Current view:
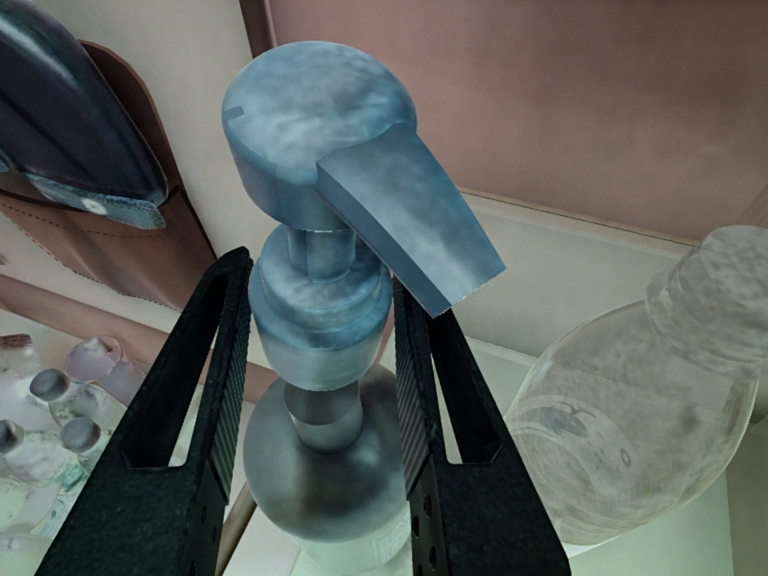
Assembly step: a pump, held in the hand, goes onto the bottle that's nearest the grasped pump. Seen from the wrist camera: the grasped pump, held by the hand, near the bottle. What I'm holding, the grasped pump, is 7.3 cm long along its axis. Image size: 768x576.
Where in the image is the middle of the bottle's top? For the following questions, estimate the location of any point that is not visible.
x=321, y=389
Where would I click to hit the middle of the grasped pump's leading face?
x=322, y=335
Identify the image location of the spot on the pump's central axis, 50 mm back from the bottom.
x=322, y=206
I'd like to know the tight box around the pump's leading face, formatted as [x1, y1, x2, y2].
[262, 284, 380, 392]
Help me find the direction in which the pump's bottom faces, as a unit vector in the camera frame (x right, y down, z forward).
[-0.12, 0.50, 0.86]
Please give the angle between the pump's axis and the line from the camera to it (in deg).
24 deg
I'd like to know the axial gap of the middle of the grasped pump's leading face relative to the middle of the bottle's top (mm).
35 mm
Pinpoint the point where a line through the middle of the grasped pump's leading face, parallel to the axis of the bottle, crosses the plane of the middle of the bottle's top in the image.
x=335, y=393
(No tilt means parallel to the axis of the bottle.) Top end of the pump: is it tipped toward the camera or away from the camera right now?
toward
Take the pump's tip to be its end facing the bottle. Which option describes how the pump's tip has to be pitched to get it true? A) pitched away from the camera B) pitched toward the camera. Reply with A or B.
B
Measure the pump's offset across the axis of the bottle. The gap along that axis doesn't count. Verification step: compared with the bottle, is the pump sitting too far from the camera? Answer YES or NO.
NO
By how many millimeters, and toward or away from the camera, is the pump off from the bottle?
3 mm toward the camera.
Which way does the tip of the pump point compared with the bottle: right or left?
Left
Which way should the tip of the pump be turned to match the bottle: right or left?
Right
